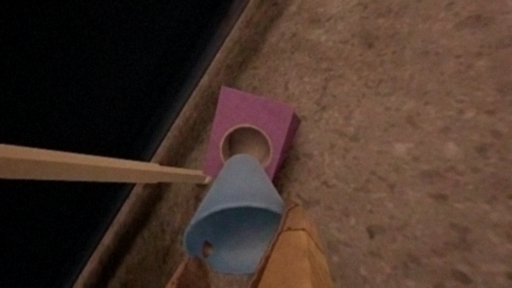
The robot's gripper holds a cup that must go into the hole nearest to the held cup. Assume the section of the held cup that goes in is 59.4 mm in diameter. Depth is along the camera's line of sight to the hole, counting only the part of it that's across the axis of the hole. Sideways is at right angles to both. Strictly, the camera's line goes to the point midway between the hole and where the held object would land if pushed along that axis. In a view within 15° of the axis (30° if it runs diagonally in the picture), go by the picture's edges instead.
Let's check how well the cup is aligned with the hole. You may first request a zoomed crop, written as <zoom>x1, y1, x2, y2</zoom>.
<zoom>150, 40, 350, 240</zoom>
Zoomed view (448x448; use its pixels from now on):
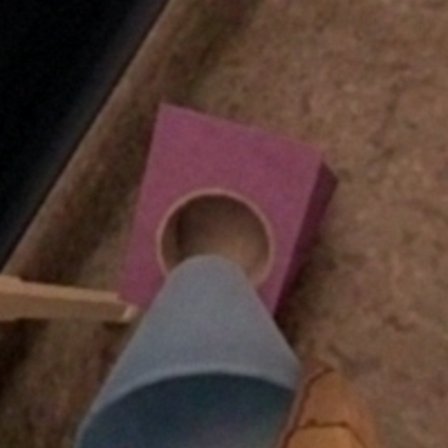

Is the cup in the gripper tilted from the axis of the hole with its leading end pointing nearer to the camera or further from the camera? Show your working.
Leading end at [207, 286]
50 mm back along its center line: [207, 359]
If it were straight, that would be at [189, 328]
The difference has a component of 24.0 px further from the camera
At about 2.24 px/mm, that's 24.0 / 2.24 = 10.7 mm
Its back end leans asin(10.7 / 50) = 12° that way, so its leading end points nearer to the camera
Answer: Nearer

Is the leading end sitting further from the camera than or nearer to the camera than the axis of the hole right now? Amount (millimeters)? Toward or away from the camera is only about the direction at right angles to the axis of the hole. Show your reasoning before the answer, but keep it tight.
Leading end at [207, 286], hole at [214, 248]
Gap along the axis ≈ 17.1 mm
Pushed straight in, it lands at [211, 276]
Its miss has a component of 27.2 px further from the camera
Scale that way ≈ 1.7 px/mm
Offset = 27.2 / 1.7 = 16.0 mm
Answer: Further, 16.0 mm

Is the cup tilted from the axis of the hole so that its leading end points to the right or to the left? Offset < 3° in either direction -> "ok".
Left
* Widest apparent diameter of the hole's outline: 109 px
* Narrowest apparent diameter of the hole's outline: 104 px
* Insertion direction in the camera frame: [0.07, -0.20, 0.98]
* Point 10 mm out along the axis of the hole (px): [212, 252]
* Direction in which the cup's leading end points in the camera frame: [-0.07, -0.48, 0.87]
